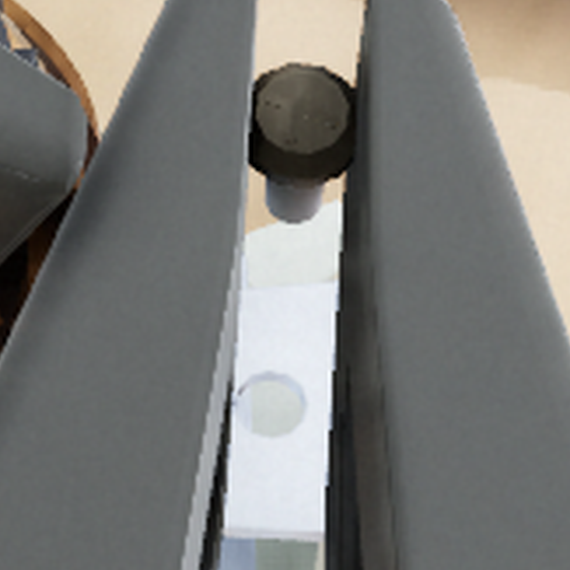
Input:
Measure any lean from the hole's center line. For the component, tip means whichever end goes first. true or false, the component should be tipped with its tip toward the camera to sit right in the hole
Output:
true
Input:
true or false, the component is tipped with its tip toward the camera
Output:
false
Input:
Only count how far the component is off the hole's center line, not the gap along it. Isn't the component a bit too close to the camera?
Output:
Yes
